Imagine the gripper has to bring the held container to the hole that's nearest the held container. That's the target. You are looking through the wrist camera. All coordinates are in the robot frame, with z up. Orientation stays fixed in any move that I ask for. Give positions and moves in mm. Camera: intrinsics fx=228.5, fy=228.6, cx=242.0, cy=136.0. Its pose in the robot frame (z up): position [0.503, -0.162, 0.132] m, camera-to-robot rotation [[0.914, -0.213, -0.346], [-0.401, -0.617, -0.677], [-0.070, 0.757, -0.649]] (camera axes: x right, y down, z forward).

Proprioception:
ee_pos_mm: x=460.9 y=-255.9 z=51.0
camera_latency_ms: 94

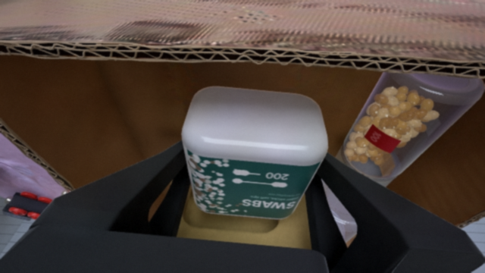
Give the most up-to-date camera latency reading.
94 ms

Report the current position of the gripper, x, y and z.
x=460.9 y=-255.9 z=51.0

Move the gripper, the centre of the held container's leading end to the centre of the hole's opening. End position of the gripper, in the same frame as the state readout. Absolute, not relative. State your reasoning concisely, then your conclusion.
Now at x=460.9 y=-255.9 z=51.0
Move by x=-12.3 y=-6.6 z=4.3
x: 460.9 - 12.3 = 448.6
y: -255.9 - 6.6 = -262.5
z: 51.0 + 4.3 = 55.3
Answer: x=448.6 y=-262.5 z=55.3
